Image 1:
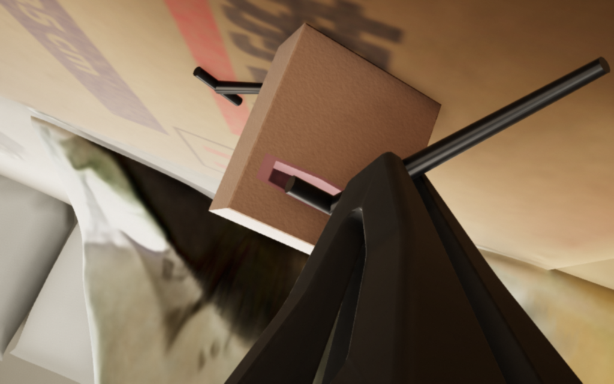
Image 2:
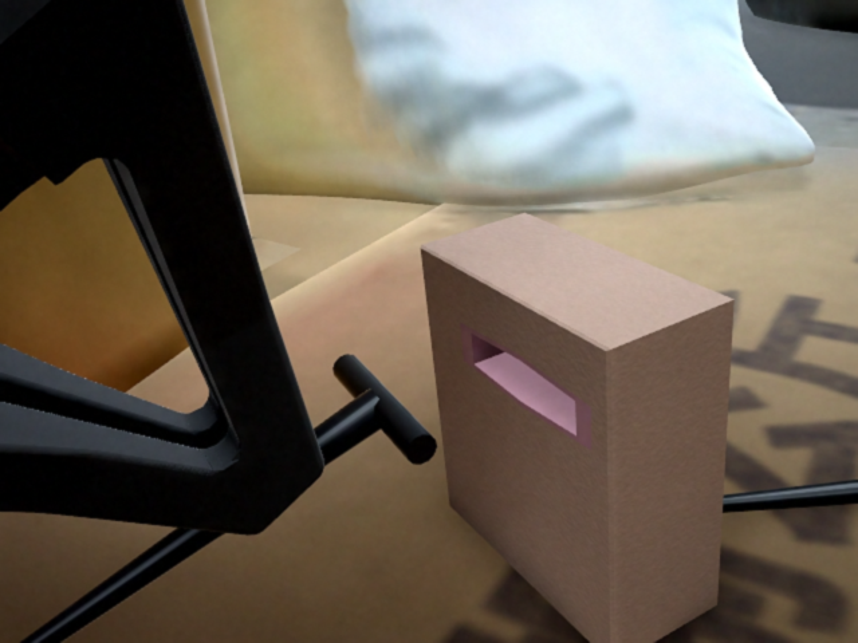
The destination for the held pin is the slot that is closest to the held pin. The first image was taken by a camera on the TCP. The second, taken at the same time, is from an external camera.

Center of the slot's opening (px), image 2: (520, 380)
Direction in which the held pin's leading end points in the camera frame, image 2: [0.81, -0.55, 0.20]
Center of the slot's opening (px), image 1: (315, 191)
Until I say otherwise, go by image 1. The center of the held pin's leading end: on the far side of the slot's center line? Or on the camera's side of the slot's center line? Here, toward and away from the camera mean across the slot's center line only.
Camera's side
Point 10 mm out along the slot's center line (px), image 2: (470, 400)
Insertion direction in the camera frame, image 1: [-0.39, 0.06, 0.92]
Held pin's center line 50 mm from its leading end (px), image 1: (485, 127)
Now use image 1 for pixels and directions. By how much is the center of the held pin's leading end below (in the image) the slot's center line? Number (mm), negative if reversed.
6
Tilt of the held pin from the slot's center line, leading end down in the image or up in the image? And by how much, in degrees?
Down, 15°
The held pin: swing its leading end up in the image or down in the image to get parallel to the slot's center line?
Up
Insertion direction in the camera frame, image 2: [0.86, -0.30, 0.41]
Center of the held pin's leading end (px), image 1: (330, 210)
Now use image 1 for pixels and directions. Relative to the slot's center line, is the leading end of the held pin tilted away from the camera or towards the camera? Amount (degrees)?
Towards, 13°
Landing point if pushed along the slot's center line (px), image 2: (530, 343)
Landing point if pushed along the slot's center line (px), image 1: (294, 213)
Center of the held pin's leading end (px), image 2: (393, 395)
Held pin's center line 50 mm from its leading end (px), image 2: (103, 598)
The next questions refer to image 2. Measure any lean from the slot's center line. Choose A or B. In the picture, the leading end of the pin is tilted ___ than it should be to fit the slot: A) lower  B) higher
B
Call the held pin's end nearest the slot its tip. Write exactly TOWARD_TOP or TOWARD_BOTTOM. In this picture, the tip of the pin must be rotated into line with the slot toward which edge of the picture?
TOWARD_BOTTOM
